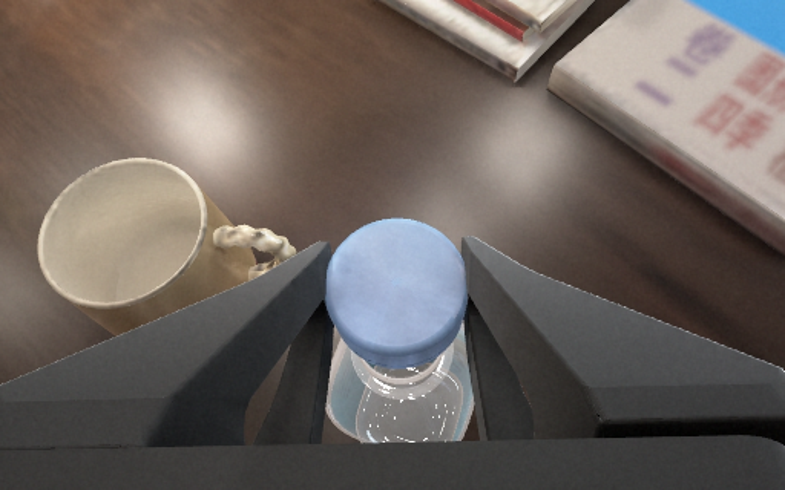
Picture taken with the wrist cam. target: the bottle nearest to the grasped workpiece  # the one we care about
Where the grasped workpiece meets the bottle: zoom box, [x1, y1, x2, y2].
[290, 220, 520, 450]
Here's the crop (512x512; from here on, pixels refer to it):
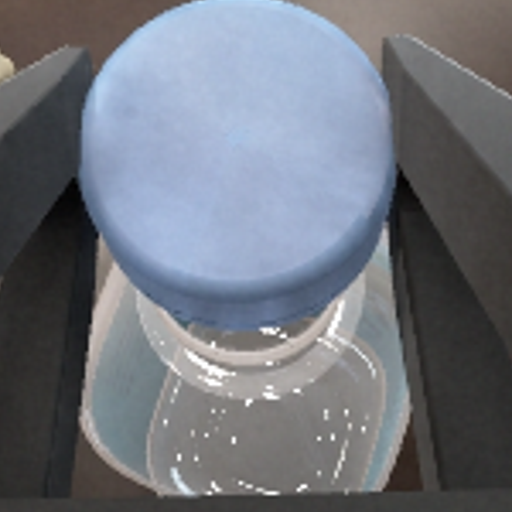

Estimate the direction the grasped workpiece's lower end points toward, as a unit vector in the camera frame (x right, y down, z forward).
[0.05, 0.39, 0.92]

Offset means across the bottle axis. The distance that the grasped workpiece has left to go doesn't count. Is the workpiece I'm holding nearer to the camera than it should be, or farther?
It's nearer than it should be.

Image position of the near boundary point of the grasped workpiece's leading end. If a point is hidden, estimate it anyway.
(260, 331)

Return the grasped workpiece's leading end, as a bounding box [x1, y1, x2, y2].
[97, 50, 389, 332]

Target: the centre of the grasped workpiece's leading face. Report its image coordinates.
(242, 185)

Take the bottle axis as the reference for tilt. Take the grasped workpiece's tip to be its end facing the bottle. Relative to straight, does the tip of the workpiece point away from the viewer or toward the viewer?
away

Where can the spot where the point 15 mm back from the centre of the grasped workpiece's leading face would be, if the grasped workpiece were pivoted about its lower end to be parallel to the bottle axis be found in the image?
(236, 132)

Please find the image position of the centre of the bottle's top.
(245, 249)

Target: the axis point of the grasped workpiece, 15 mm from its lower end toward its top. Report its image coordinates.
(236, 139)

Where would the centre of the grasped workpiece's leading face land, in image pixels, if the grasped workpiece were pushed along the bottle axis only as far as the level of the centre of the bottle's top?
(251, 263)

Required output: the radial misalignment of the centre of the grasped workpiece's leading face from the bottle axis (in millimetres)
2.0 mm
